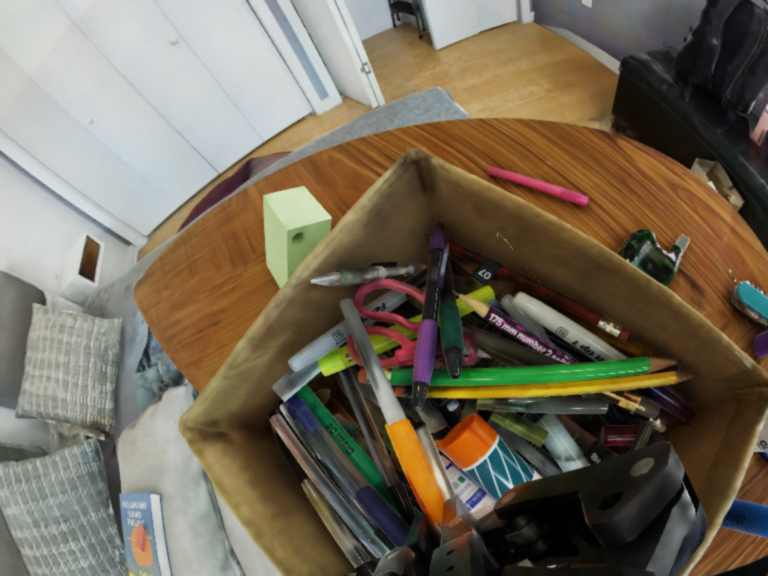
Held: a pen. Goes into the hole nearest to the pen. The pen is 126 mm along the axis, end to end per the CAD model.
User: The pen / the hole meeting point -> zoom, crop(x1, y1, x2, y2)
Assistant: crop(230, 180, 410, 360)
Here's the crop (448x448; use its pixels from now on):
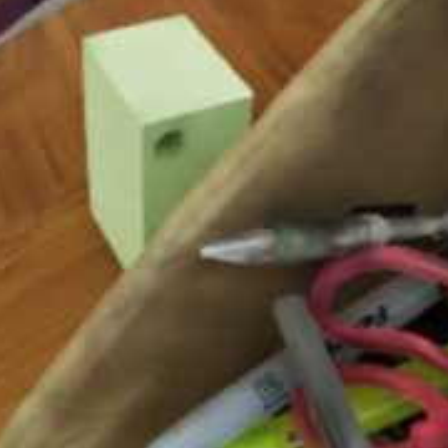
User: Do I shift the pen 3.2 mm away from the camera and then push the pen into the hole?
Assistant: No. Swing the pen's rear end 12 degrees right and 5 degrees away from the camera, pivoting on its leading end. Then make that move, and guide it straight in.
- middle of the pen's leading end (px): (288, 304)
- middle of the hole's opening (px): (171, 144)
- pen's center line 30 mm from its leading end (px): (333, 413)
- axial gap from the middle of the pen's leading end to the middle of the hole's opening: 65.7 mm
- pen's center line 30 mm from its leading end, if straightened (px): (361, 401)
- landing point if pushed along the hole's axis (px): (166, 138)
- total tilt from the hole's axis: 13 degrees
